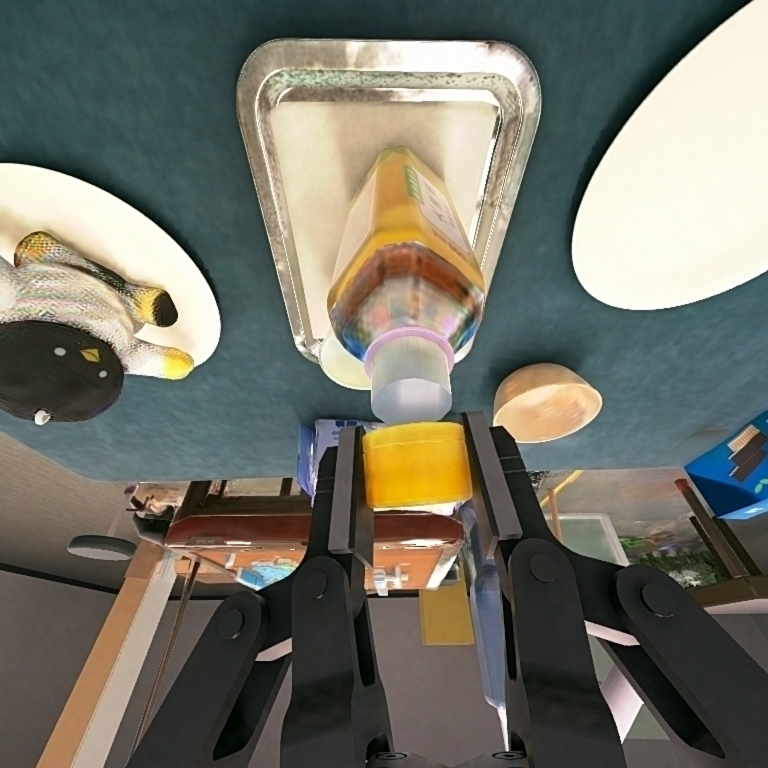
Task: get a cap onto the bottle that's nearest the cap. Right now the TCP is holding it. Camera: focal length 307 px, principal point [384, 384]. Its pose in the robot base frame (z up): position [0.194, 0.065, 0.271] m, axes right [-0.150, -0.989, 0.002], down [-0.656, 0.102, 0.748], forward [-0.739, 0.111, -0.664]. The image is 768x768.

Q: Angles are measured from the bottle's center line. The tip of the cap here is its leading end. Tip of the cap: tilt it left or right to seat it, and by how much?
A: Right by 2°
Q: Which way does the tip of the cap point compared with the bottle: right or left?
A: Left
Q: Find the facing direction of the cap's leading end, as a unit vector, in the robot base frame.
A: [0.39, 0.03, -0.92]
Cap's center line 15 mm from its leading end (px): [418, 482]
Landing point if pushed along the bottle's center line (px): [410, 409]
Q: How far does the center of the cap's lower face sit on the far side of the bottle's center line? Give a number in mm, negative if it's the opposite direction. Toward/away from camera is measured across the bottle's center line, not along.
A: 2.1
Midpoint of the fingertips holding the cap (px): [414, 449]
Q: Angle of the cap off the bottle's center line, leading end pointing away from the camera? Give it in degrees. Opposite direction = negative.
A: -23
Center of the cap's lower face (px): [412, 433]
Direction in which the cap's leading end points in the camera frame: [-0.09, -0.94, 0.33]
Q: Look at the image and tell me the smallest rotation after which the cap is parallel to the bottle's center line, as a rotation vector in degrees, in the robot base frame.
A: [-2, 23, 0]
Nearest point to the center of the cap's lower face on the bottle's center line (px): [413, 429]
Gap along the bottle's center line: 9.4 mm
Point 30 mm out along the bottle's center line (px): [418, 493]
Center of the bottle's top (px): [411, 405]
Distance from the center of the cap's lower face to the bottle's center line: 2.1 mm
